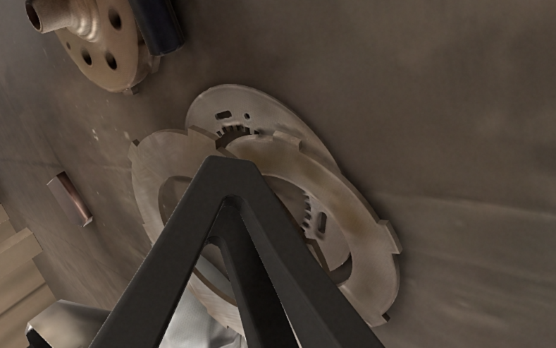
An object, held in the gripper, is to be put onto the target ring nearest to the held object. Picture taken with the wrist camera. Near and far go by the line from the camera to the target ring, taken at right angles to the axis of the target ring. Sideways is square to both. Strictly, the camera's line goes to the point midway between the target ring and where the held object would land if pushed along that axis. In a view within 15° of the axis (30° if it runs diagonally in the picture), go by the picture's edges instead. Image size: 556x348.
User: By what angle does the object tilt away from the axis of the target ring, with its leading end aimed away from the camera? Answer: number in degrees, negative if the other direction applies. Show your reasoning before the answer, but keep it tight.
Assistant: If it were straight, the object would be seen about 66° from end-on
It's seen about 63° from end-on
Its tail end leans 66 - 63 = 3° closer to the camera, so its leading end points farther from the camera
Final answer: 3
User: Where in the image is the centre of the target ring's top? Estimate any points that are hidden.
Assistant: (288, 233)
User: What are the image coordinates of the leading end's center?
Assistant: (214, 240)
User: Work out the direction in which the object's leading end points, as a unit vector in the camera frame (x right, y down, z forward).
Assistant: [0.66, -0.42, 0.63]
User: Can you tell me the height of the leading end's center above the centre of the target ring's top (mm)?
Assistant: 34.8 mm
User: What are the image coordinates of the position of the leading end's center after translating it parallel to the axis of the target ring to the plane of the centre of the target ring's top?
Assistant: (269, 191)
